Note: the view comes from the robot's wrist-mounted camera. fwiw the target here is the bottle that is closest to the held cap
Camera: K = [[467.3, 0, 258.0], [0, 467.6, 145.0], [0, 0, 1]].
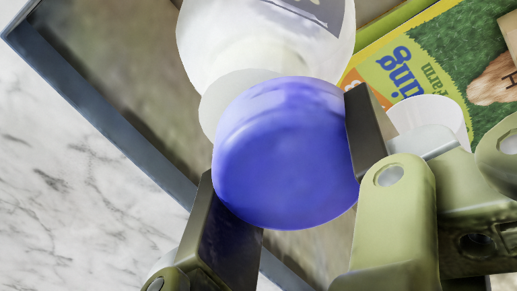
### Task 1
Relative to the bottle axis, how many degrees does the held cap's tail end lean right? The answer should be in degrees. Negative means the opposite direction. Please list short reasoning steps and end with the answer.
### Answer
Leading end at (288, 138)
10 mm back along its center line: (291, 163)
If it were straight, that would be at (288, 164)
The difference has a component of 3.5 px right
At about 3.95 px/mm, that's 3.5 / 3.95 = 0.9 mm
Its tail end leans asin(0.9 / 10) = 5° that way, so its leading end points left
Final answer: 5

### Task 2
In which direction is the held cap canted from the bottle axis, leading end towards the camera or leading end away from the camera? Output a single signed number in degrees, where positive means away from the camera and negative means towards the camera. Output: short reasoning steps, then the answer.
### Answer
Leading end at (288, 138)
10 mm back along its center line: (291, 163)
If it were straight, that would be at (288, 164)
The difference has a component of 1.3 px towards the camera
At about 2.88 px/mm, that's 1.3 / 2.88 = 0.5 mm
Its tail end leans asin(0.5 / 10) = 3° that way, so its leading end points away from the camera
Final answer: 3

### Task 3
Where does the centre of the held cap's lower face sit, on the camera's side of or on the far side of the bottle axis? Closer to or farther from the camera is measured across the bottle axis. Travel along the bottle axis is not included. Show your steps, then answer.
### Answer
Leading end at (288, 138), bottle at (256, 118)
Gap along the axis ≈ 18.2 mm
Pushed straight on, it lands at (289, 99)
Its miss has a component of 21.2 px towards the camera
Scale that way ≈ 2.64 px/mm
Offset = 21.2 / 2.64 = 8.0 mm
Final answer: Camera's side

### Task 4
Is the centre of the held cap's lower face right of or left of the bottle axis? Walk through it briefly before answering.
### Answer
Leading end at (288, 138), bottle at (256, 118)
Gap along the axis ≈ 18.2 mm
Pushed straight on, it lands at (289, 99)
Its miss has a component of 32.2 px right
Scale that way ≈ 3.28 px/mm
Offset = 32.2 / 3.28 = 9.8 mm
Final answer: Right
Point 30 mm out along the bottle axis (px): (248, 188)
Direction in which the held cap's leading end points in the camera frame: [-0.02, -0.63, 0.78]
